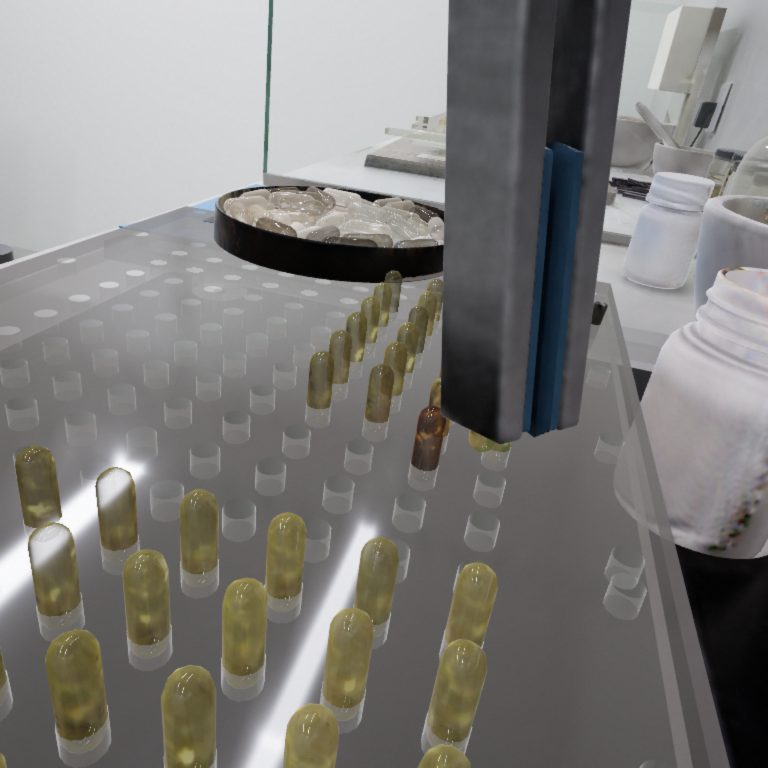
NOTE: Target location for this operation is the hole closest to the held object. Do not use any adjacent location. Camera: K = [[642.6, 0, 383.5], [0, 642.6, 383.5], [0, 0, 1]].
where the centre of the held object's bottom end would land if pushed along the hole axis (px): (476, 467)
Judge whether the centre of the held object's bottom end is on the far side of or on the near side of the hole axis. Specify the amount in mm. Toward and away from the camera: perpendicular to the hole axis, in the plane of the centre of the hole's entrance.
far side, 3.2 mm
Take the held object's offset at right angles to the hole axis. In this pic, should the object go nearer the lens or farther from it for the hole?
Nearer
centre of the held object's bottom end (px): (479, 450)
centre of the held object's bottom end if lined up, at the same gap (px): (495, 461)
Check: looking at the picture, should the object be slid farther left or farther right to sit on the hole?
Farther right
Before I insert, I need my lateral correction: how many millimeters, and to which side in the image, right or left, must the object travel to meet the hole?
4.0 mm, right
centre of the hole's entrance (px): (491, 479)
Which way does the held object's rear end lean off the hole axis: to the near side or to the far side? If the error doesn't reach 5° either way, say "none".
none
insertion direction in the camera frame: [-0.12, 0.89, 0.45]
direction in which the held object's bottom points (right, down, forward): [-0.12, 0.89, 0.45]
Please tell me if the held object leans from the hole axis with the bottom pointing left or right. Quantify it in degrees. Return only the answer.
0°
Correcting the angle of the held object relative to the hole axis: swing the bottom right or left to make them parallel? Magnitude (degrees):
0°
